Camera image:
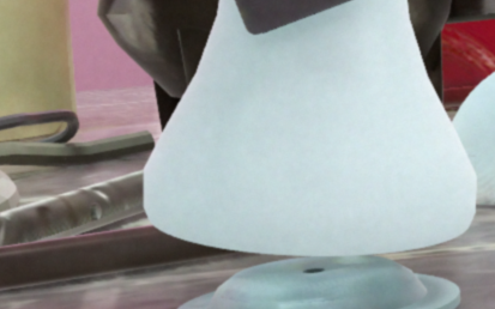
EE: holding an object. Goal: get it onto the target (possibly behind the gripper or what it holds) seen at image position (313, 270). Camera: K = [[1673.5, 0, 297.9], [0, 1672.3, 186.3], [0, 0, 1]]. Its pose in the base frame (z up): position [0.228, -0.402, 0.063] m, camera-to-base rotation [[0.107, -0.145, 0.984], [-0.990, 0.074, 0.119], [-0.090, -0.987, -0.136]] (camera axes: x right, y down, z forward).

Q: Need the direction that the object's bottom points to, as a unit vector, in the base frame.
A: [0.06, 0.12, -0.99]
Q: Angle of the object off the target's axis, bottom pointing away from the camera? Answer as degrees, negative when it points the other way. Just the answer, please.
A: 4
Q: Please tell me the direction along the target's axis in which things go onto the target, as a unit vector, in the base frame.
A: [0.00, 0.00, -1.00]
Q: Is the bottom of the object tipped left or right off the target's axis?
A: Left
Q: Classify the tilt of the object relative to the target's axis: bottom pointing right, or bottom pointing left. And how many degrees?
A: Left, 6 deg
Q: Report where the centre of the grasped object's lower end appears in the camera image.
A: (309, 215)
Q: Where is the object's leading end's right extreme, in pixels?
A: (472, 218)
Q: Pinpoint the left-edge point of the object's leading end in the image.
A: (144, 213)
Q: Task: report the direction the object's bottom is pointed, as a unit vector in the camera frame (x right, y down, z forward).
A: [-0.02, 0.98, 0.21]
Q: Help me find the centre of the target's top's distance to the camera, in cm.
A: 29.6 cm
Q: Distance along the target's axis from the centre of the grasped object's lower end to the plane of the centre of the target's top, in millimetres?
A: 9.9 mm
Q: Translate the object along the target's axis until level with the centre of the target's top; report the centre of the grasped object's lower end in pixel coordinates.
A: (314, 270)
